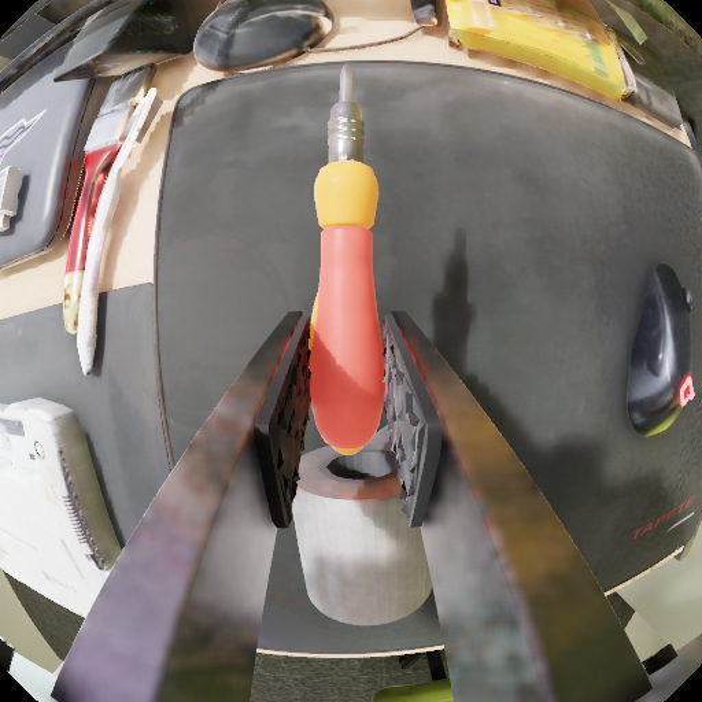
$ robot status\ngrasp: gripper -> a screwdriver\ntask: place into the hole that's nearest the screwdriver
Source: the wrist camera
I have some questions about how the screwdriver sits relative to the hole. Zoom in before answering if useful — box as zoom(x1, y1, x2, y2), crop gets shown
zoom(110, 160, 510, 560)
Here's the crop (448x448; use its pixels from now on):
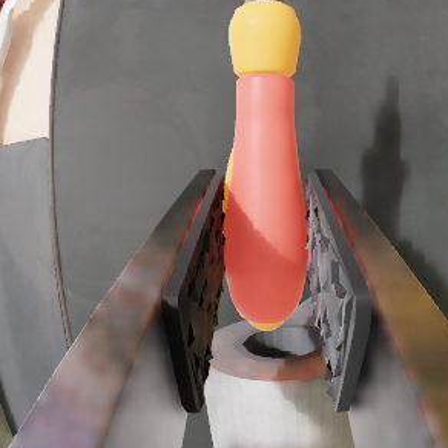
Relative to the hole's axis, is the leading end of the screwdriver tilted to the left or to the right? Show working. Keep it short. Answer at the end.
Leading end at (266,326)
50 mm back along its center line: (265,132)
If it were straight, that would be at (253,135)
The difference has a component of 12.5 px to the right
At about 4.12 px/mm, that's 12.5 / 4.12 = 3.0 mm
Its tail end leans asin(3.0 / 50) = 3° that way, so its leading end points to the left
So: left
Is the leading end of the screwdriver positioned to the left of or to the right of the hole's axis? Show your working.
Leading end at (266,326), hole at (282,341)
Gap along the axis ≈ 9.6 mm
Pushed straight in, it lands at (268,358)
Its miss has a component of 14.8 px to the left
Scale that way ≈ 3.46 px/mm
Offset = 14.8 / 3.46 = 4.3 mm
So: left
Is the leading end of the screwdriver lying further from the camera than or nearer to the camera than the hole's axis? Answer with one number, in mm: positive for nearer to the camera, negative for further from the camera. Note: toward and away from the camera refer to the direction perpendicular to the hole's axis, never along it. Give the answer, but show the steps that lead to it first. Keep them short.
Leading end at (266,326), hole at (282,341)
Gap along the axis ≈ 9.6 mm
Pushed straight in, it lands at (268,358)
Its miss has a component of 16.3 px nearer to the camera
Scale that way ≈ 1.4 px/mm
Offset = 16.3 / 1.4 = 11.6 mm
So: 11.6
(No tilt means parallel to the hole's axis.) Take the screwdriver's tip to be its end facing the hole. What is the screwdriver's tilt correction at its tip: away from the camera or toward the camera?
The tip needs 10° toward the camera.
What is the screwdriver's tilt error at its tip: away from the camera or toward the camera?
The tip is off by 10° away from the camera.
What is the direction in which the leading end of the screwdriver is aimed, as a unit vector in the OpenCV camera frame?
[0.00, 0.97, 0.23]
